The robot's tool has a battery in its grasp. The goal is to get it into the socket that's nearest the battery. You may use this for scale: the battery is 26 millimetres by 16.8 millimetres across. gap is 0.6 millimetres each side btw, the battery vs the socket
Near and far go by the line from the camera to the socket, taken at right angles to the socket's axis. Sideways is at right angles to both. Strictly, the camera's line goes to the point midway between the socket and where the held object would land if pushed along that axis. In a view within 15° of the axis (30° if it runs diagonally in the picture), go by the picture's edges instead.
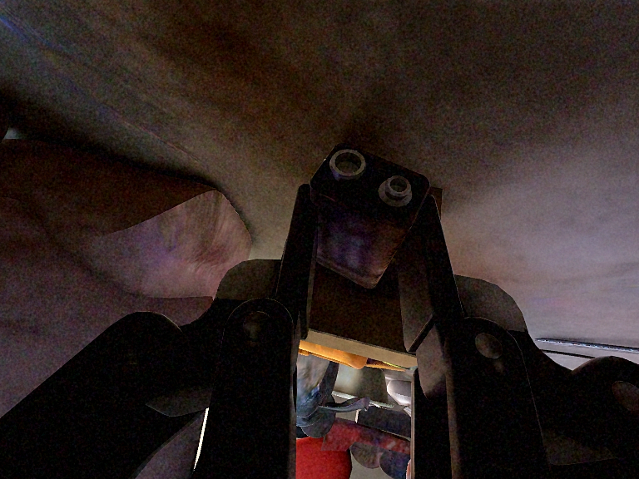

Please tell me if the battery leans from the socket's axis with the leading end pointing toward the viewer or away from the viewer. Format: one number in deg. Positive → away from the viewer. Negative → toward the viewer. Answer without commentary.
1

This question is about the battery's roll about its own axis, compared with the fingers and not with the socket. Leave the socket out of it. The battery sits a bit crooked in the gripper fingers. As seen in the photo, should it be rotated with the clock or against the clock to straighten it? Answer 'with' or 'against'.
against

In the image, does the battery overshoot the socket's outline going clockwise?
Yes.
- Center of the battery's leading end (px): (350, 256)
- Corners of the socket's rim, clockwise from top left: (356, 249), (419, 263), (415, 304), (347, 288)
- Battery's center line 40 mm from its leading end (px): (367, 193)
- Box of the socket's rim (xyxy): [347, 249, 419, 304]
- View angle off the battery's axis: 24°
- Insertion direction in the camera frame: [-0.01, 0.46, 0.89]
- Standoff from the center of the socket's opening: 14 mm
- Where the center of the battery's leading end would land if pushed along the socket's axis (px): (346, 270)
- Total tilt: 1°
